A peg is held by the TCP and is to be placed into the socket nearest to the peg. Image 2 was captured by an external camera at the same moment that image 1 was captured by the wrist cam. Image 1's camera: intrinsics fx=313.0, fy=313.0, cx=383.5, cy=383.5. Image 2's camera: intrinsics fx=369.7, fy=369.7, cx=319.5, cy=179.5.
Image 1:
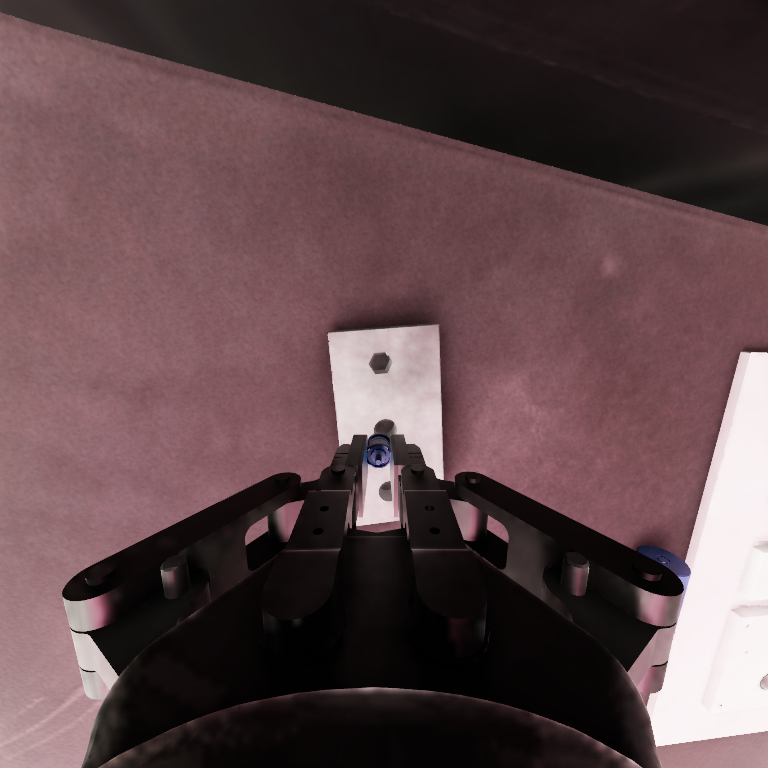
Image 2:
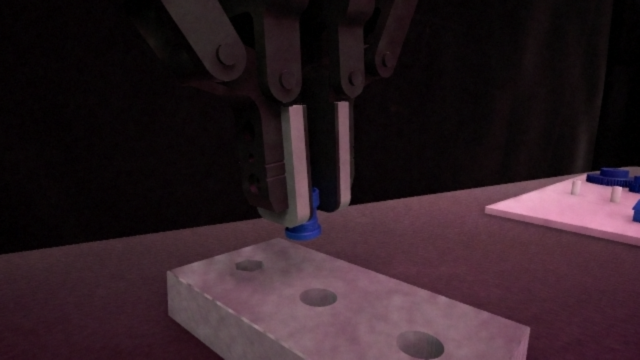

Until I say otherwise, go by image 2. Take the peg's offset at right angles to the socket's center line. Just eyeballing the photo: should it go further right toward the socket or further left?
It should go further right.

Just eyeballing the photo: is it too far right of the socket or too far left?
It's too far left.

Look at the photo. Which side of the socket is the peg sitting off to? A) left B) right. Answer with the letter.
A

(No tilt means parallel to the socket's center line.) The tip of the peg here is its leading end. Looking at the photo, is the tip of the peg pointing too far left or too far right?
It's pointing too far right.

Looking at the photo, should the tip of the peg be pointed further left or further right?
It should be pointed further left.

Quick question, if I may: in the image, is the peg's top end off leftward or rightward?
It is off 5° leftward.

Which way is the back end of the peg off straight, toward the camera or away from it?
Toward the camera, by 4°.

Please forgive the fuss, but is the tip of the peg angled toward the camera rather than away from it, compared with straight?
No

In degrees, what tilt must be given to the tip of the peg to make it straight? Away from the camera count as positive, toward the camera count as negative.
-4°

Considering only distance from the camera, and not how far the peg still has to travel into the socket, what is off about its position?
It is too close to the camera

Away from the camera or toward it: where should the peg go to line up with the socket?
Away from it
